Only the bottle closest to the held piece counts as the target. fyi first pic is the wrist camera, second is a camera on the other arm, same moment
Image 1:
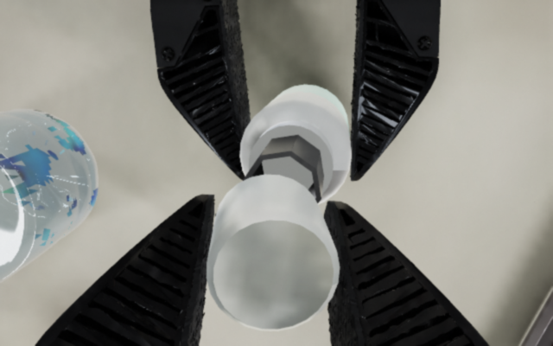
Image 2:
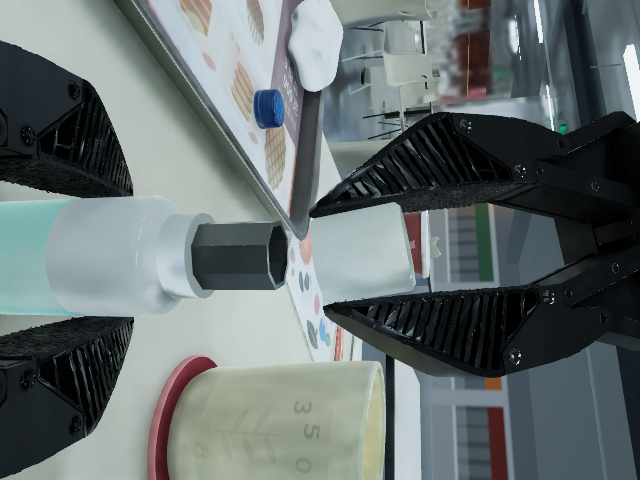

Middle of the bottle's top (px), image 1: x=281, y=189
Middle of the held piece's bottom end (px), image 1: x=268, y=226
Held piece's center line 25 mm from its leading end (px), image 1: x=273, y=273
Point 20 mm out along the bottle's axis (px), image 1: x=272, y=213
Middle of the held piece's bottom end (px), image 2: x=322, y=261
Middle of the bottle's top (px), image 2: x=278, y=254
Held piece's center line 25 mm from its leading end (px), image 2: x=403, y=246
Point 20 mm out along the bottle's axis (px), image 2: x=342, y=254
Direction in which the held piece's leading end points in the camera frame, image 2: [-0.96, 0.19, 0.21]
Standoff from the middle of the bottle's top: 12.5 mm
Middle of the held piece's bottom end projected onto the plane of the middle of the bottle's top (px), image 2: x=284, y=261
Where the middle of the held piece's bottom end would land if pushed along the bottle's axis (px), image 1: x=275, y=209
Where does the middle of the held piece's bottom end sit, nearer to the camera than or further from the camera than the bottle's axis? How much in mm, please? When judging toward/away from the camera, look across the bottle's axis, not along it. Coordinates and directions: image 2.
Further, 6.0 mm
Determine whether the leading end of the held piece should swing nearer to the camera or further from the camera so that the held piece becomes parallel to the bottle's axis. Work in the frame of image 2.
Further
